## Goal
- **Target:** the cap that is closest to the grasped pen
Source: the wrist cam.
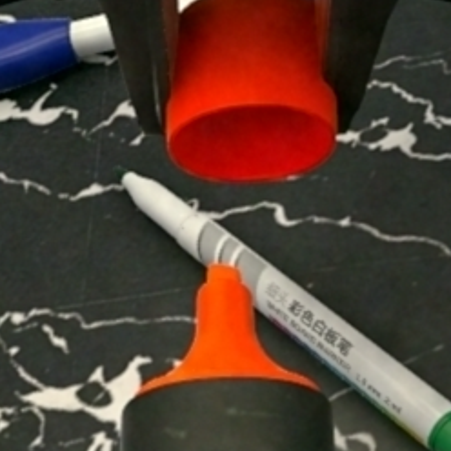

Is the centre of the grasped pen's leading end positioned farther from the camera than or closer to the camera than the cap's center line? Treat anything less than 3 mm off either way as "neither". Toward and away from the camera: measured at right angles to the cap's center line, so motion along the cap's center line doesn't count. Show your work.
Leading end at x=223, y=263, cap at x=251, y=144
Gap along the axis ≈ 27.4 mm
Pushed straight in, it lands at x=224, y=134
Its miss has a component of 10.4 px closer to the camera
Scale that way ≈ 4.72 px/mm
Offset = 10.4 / 4.72 = 2.2 mm
So: neither
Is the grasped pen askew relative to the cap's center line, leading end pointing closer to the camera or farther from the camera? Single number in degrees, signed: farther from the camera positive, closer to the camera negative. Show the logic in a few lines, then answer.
Leading end at x=223, y=263
20 mm back along its center line: x=225, y=372
If it were straight, that would be at x=223, y=374
The difference has a component of 1.4 px closer to the camera
At about 4.62 px/mm, that's 1.4 / 4.62 = 0.3 mm
Its back end leans asin(0.3 / 20) = 1° that way, so its leading end points farther from the camera
So: 1
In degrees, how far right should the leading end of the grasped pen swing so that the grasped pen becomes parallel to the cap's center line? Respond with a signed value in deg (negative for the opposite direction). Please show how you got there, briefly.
Leading end at x=223, y=263
20 mm back along its center line: x=225, y=372
If it were straight, that would be at x=223, y=374
The difference has a component of 2.2 px right
At about 7.49 px/mm, that's 2.2 / 7.49 = 0.3 mm
Its back end leans asin(0.3 / 20) = 1° that way, so its leading end points left
So: 1
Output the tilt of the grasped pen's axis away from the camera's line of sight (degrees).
47 degrees
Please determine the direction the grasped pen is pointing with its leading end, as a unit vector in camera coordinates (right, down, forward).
[0.00, -0.73, 0.68]
